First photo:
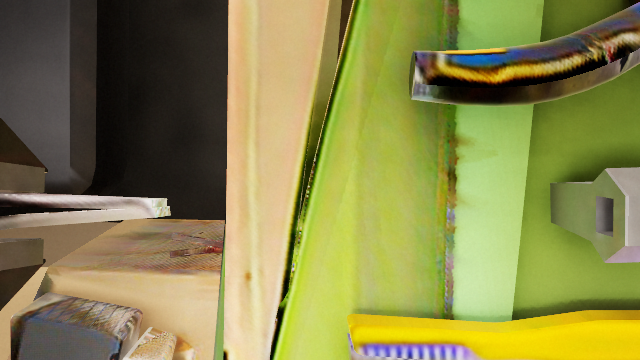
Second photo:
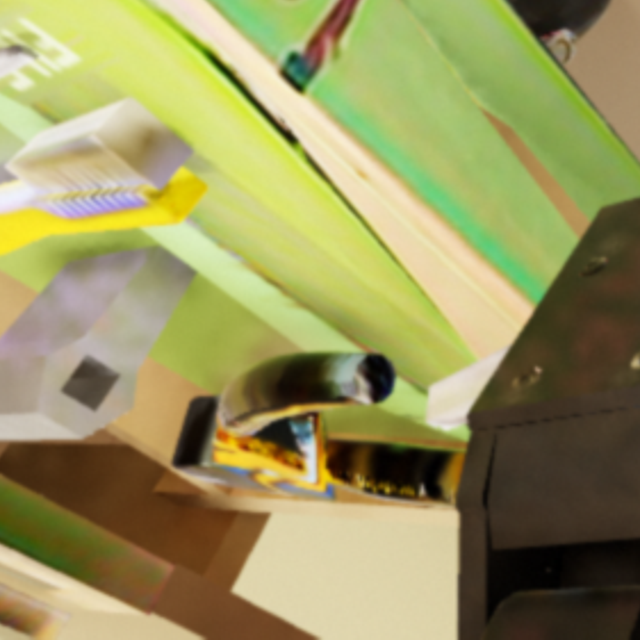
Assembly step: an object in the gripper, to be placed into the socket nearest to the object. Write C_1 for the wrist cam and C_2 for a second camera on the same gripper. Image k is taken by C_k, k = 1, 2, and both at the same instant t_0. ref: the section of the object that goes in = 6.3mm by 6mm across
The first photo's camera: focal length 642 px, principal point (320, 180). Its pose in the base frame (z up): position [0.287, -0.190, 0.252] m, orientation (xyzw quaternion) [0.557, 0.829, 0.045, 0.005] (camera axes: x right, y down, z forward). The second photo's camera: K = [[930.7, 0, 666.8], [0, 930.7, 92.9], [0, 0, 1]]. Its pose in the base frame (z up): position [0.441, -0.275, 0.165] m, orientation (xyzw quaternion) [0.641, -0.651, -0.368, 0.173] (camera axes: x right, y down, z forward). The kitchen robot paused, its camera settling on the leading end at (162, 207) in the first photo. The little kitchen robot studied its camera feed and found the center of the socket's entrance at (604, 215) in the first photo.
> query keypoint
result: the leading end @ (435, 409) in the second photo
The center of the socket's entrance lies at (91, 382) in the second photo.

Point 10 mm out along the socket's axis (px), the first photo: (561, 217)
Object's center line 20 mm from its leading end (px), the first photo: (85, 210)
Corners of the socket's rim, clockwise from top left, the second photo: (86, 353), (120, 375), (95, 411), (59, 391)
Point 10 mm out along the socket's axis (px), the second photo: (116, 381)
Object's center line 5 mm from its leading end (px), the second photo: (461, 397)
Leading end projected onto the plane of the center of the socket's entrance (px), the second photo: (93, 419)
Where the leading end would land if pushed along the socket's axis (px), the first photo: (616, 196)
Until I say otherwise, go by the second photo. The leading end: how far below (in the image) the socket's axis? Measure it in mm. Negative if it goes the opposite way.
7.3
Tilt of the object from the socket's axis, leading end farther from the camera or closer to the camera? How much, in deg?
8.6 deg closer
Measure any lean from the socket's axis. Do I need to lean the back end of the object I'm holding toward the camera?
Yes.
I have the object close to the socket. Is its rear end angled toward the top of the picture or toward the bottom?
Top
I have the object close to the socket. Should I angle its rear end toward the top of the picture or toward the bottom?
Bottom
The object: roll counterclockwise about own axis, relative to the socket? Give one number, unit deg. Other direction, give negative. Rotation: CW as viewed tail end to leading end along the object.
3.1
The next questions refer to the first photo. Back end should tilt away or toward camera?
toward
